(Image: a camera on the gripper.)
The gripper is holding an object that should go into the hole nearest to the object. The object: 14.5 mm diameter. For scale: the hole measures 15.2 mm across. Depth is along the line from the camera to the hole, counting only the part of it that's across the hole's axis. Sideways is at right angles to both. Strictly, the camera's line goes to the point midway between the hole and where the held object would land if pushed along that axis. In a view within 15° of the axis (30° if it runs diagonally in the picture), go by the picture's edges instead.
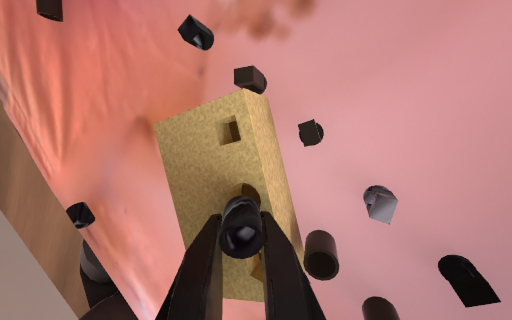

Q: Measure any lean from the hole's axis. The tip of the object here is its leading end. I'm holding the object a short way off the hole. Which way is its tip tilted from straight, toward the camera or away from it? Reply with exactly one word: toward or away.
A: away

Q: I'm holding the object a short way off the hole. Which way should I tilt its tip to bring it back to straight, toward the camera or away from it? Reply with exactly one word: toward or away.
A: toward

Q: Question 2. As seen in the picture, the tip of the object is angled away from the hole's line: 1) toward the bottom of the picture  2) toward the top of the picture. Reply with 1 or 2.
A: 2

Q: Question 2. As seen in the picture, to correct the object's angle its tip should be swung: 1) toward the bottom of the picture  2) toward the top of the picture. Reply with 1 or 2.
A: 1
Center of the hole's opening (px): (244, 200)
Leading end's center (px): (242, 207)
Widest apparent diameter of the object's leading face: 32 px
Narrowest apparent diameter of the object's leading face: 27 px
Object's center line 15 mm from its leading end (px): (241, 231)
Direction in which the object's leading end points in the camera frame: [-0.05, -0.33, 0.94]
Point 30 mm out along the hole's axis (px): (199, 231)
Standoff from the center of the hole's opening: 3 mm
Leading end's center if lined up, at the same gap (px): (241, 202)
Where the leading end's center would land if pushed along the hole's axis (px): (244, 205)
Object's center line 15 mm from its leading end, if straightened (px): (222, 222)
